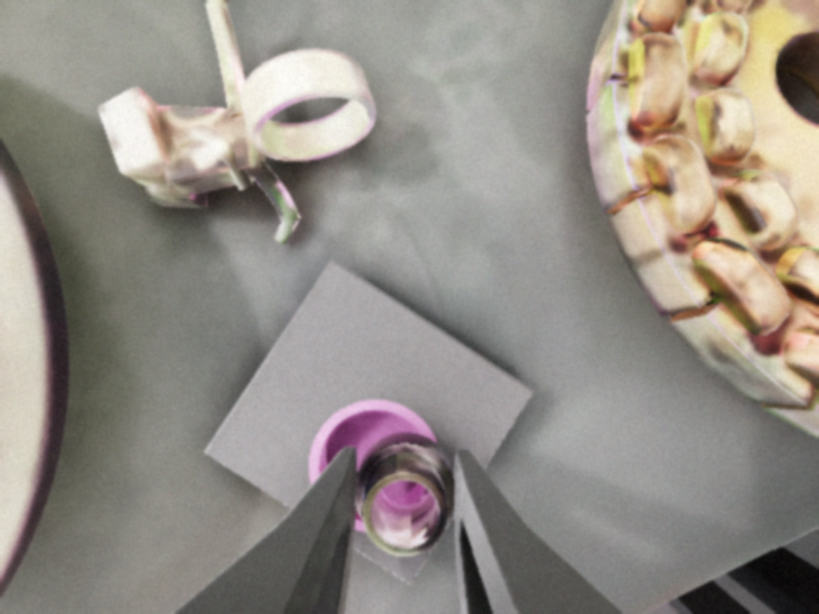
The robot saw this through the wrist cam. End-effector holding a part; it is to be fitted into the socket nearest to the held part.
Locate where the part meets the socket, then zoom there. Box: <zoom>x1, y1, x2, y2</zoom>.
<zoom>260, 310, 530, 580</zoom>
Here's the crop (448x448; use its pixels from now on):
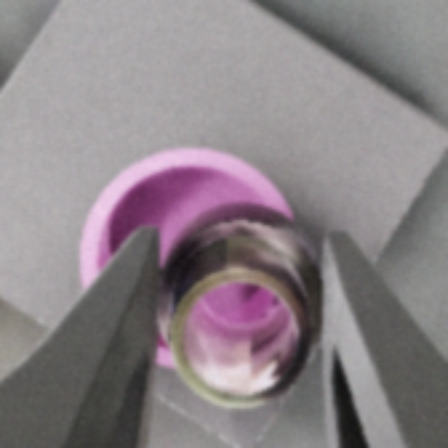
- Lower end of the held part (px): (241, 279)
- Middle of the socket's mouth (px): (190, 258)
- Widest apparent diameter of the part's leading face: 159 px
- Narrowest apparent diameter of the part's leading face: 156 px
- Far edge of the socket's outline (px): (186, 351)
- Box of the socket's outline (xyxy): [97, 166, 282, 351]
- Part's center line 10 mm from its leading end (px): (240, 307)
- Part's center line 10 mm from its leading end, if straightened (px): (242, 306)
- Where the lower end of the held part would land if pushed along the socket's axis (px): (240, 270)
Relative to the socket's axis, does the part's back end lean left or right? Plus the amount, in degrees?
Left, 1 deg
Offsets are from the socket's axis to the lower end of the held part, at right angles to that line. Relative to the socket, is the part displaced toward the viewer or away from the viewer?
Away from the viewer
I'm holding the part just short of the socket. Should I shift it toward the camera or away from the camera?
I should shift it toward the camera.
